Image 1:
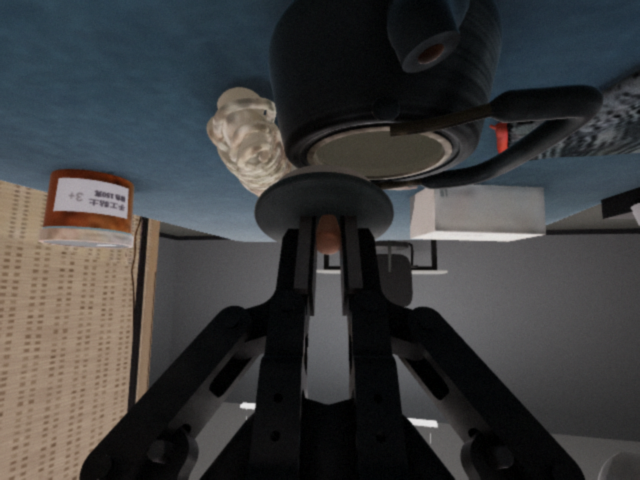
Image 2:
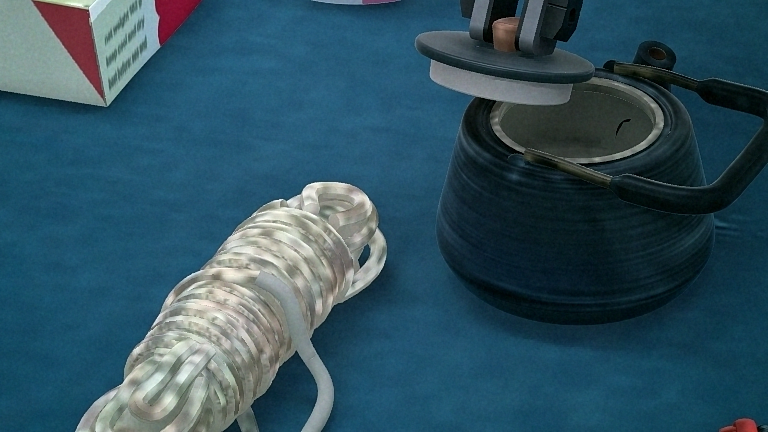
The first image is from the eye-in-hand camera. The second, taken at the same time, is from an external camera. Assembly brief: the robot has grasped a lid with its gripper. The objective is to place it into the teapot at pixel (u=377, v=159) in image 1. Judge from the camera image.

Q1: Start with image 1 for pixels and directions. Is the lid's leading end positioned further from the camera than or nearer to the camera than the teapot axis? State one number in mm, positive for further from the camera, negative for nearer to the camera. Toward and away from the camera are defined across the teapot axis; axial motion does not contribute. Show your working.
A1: Image 1: leading end at [324, 198], teapot at [377, 159]
Image 2: leading end at [499, 88], teapot at [576, 117]
Let g be the gap along the axis, d the offset away from image 1's camera, and s the offset to the right in image 1
s ≈ -23.3 mm
In image 1 it looks 16.6 mm out along the axis: 0.94 g + 0.35 d + 0.03 s = 16.6
In image 2 it looks 9.5 mm out along the axis: 0.86 g - 0.47 d - 0.17 s = 9.5
Solving: g = 13.6 mm, d = 13.0 mm
Final answer: 13.0
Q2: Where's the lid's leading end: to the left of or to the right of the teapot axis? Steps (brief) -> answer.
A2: Leading end at [324, 198], teapot at [377, 159]
Gap along the axis ≈ 13.5 mm
Pushed straight in, it lands at [324, 170]
Its miss has a component of 52.5 px to the left
Scale that way ≈ 2.25 px/mm
Offset = 52.5 / 2.25 = 23.3 mm
Final answer: Left
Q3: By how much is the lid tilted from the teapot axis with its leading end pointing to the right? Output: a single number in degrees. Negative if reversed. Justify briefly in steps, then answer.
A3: Leading end at [324, 198]
20 mm back along its center line: [323, 236]
If it were straight, that would be at [323, 241]
The difference has a component of 1.4 px to the right
At about 2.23 px/mm, that's 1.4 / 2.23 = 0.6 mm
Its rear end leans asin(0.6 / 20) = 2° that way, so its leading end points to the left
Final answer: -2
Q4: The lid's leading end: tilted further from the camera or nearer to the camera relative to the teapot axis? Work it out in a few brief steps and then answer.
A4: If it were straight, the lid would be seen about 76° from end-on
It's seen about 55° from end-on
Its rear end leans 76 - 55 = 21° nearer to the camera, so its leading end points further from the camera
Final answer: Further
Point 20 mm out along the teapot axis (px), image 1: [377, 205]
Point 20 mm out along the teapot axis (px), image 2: [578, 66]
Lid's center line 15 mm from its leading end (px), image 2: [506, 44]
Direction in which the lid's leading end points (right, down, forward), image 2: [-0.16, 0.96, 0.23]
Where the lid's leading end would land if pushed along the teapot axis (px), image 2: [499, 122]
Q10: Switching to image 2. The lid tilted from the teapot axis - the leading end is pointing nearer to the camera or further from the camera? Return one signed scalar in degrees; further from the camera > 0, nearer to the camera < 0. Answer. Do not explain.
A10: -19
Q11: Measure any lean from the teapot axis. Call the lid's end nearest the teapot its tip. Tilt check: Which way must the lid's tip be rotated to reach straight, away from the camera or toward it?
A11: The tip must be rotated 19° away from the camera.
